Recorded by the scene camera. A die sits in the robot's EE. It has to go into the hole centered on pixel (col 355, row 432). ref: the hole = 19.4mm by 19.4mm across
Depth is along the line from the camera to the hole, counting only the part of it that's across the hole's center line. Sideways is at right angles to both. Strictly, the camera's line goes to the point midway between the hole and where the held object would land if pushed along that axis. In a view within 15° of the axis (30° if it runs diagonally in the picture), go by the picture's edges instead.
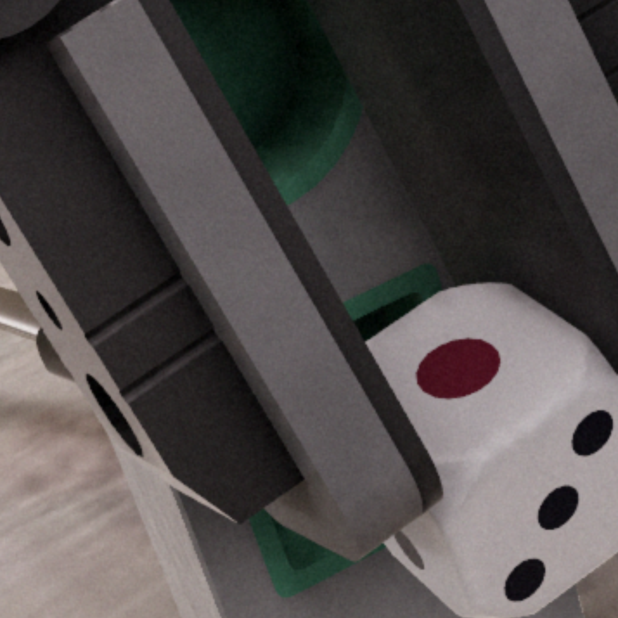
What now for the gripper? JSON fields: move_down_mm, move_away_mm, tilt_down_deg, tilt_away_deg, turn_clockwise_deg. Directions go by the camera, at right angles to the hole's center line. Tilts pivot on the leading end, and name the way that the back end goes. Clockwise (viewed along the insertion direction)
{"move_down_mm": 5.1, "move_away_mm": 10.7, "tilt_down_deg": -5, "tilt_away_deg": -13, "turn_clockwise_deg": 8}
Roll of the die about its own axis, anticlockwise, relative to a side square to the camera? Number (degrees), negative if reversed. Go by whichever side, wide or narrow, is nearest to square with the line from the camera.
-22.6
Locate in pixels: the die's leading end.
(421, 398)
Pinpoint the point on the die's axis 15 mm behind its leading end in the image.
(548, 499)
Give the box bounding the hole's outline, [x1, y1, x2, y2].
[223, 287, 478, 574]
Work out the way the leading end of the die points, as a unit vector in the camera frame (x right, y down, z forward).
[-0.49, -0.45, 0.75]
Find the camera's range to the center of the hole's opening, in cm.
15.5 cm
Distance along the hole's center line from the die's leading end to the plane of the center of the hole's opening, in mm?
22.0 mm
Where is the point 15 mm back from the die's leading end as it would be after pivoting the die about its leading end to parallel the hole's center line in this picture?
(528, 463)
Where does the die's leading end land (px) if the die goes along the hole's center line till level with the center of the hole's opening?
(297, 323)
